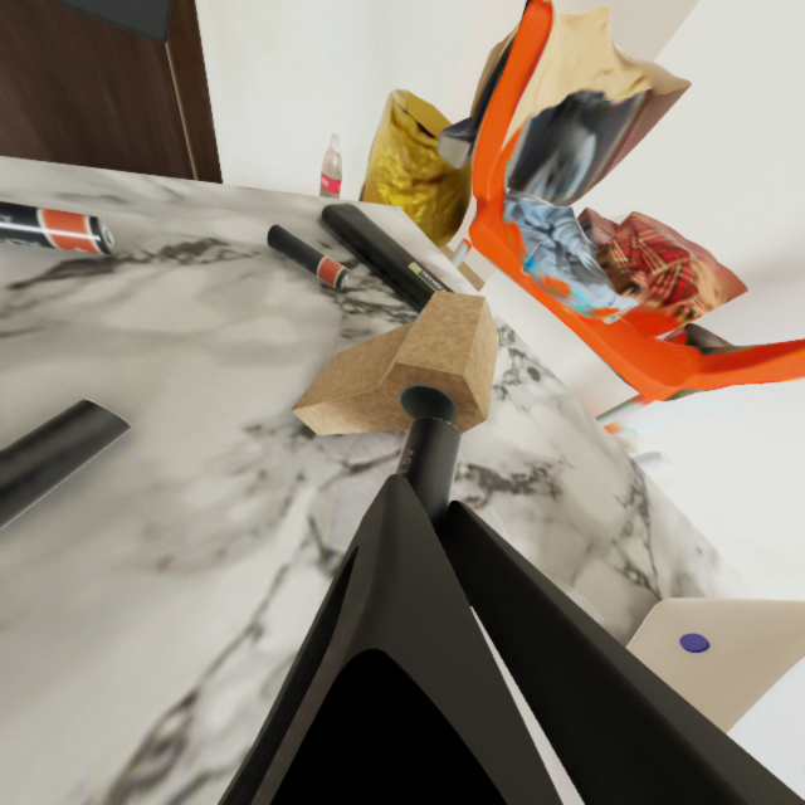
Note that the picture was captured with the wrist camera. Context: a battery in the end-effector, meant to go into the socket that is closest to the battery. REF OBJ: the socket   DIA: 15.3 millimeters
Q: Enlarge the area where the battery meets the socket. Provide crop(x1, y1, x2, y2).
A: crop(370, 380, 520, 530)
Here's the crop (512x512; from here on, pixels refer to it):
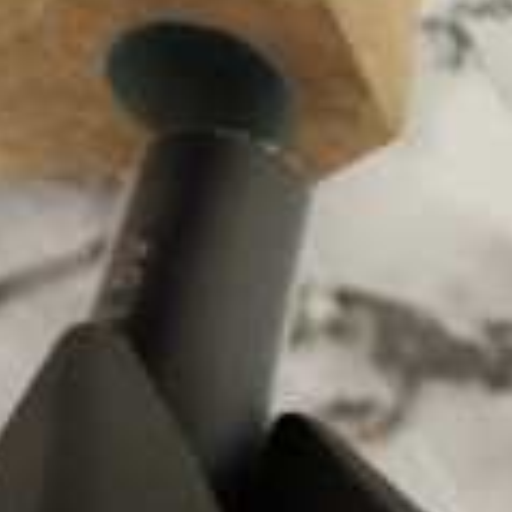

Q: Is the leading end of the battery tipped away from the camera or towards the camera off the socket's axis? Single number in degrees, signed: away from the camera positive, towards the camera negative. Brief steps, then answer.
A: If it were straight, the battery would be seen about 56° from end-on
It's seen about 63° from end-on
Its back end leans 63 - 56 = 7° away from the camera, so its leading end points towards the camera
=> -7

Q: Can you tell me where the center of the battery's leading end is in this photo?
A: (227,172)

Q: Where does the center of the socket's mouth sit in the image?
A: (195,90)

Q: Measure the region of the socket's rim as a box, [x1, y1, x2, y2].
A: [106, 21, 289, 151]

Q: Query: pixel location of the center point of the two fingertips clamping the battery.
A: (153,441)

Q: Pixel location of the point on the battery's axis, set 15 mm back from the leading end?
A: (176,360)

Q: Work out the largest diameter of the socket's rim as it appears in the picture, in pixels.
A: 190 px

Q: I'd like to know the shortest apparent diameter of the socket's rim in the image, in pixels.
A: 119 px

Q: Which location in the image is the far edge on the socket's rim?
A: (179,143)

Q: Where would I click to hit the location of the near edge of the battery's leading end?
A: (245,131)

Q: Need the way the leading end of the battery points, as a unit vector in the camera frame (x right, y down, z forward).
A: [0.31, -0.81, 0.50]

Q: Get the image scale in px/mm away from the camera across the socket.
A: 7.7

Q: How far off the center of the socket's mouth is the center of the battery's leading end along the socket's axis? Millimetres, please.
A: 5.6 mm

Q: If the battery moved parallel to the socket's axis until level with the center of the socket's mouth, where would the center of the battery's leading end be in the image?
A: (244,118)

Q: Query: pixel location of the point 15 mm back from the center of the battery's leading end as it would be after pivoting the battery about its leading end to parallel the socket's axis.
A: (173,349)

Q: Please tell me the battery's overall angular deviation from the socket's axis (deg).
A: 8°
